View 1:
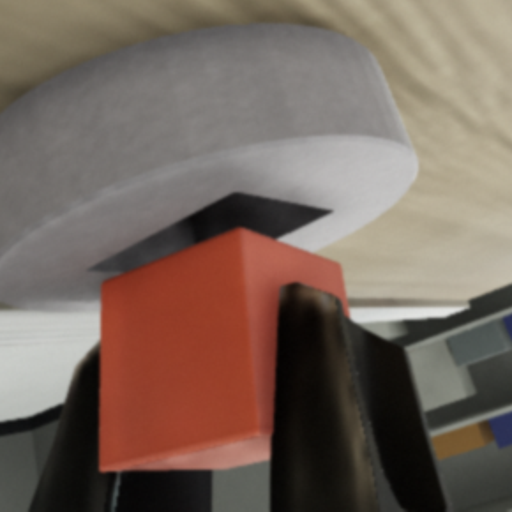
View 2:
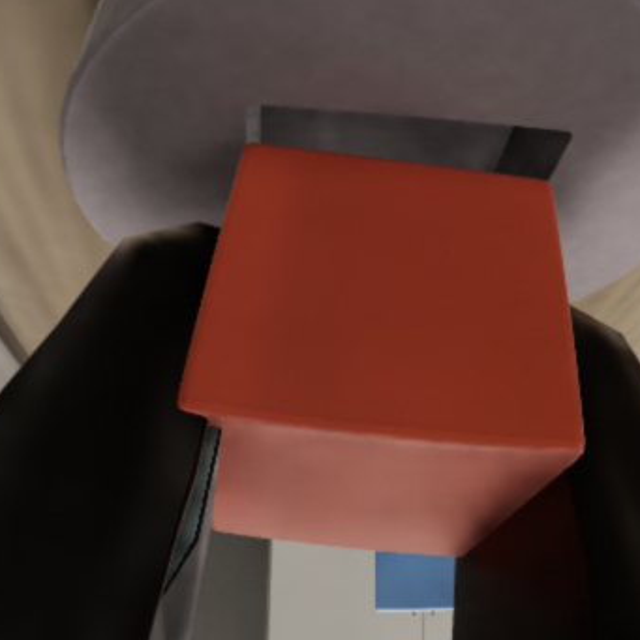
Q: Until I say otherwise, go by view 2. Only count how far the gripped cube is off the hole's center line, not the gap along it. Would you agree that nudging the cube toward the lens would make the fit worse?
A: No
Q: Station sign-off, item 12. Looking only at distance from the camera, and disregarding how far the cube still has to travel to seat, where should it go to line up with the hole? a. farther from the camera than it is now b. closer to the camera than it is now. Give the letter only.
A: b
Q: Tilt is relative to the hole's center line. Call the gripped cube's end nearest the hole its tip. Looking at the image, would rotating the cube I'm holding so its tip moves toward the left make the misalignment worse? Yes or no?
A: No
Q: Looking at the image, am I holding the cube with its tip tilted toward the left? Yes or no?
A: No
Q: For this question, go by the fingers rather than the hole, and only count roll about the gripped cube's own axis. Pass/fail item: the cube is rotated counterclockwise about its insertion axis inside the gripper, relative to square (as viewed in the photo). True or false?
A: True
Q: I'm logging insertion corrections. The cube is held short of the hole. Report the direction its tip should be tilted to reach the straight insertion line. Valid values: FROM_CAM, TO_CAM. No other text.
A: TO_CAM
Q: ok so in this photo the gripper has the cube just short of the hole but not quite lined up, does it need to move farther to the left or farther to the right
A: farther to the right
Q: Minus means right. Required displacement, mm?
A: -1.1 mm
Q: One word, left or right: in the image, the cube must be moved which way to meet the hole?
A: right
